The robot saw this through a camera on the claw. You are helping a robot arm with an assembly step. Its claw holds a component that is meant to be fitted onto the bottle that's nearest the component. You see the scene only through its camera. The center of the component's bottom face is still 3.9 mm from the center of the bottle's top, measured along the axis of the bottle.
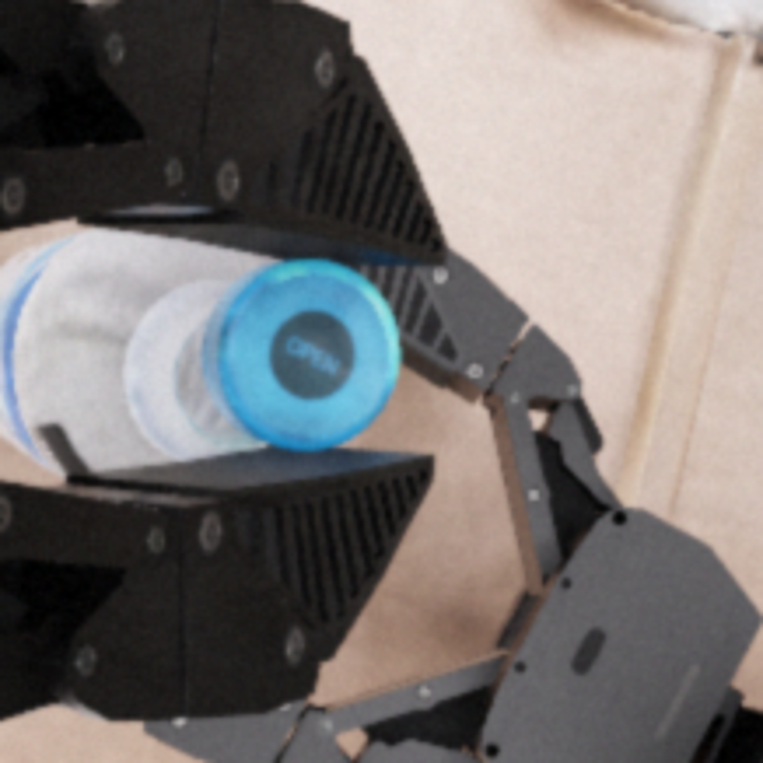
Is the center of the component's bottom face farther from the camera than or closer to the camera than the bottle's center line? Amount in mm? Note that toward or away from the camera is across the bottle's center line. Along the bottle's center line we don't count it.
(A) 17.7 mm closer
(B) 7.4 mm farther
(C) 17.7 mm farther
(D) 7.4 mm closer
B
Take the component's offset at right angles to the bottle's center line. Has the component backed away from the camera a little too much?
Yes
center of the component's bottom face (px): (289, 353)
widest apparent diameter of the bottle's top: 150 px
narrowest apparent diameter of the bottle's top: 137 px
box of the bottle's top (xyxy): [168, 303, 306, 452]
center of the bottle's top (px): (238, 377)
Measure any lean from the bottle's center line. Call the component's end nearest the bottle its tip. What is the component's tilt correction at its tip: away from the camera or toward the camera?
The tip needs 7° toward the camera.
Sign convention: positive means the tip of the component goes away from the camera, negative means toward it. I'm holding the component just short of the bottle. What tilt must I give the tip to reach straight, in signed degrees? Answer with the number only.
-7
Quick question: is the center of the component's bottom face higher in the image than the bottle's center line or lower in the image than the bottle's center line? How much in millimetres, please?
higher, 5.3 mm
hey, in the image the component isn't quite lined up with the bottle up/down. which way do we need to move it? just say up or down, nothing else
down
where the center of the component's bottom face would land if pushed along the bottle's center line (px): (282, 352)
